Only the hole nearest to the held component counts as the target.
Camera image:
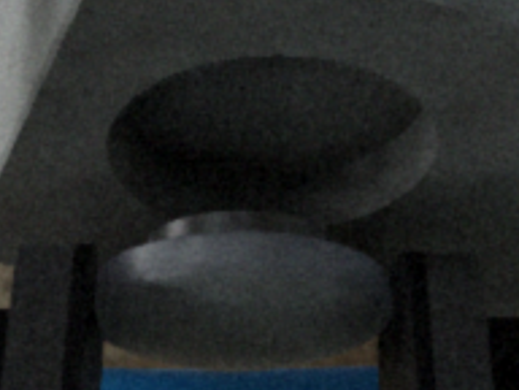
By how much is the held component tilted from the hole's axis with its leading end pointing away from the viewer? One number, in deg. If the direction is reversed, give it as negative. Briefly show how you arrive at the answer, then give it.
If it were straight, the held component would be seen about 62° from end-on
It's seen about 68° from end-on
Its rear end leans 68 - 62 = 6° away from the viewer, so its leading end points toward the viewer
Answer: -6
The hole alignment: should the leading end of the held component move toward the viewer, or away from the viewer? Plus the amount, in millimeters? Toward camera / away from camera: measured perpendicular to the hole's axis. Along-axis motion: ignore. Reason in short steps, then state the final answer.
Leading end at [239, 248], hole at [271, 153]
Gap along the axis ≈ 2.7 mm
Pushed straight in, it lands at [239, 225]
Its miss has a component of 70.8 px away from the viewer
Scale that way ≈ 5.22 px/mm
Offset = 70.8 / 5.22 = 13.6 mm
Answer: Toward, 13.6 mm
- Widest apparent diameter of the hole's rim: 331 px
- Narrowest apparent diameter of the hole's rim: 176 px
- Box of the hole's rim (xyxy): [106, 56, 436, 232]
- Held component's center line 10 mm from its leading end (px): [240, 345]
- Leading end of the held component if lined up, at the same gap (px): [272, 178]
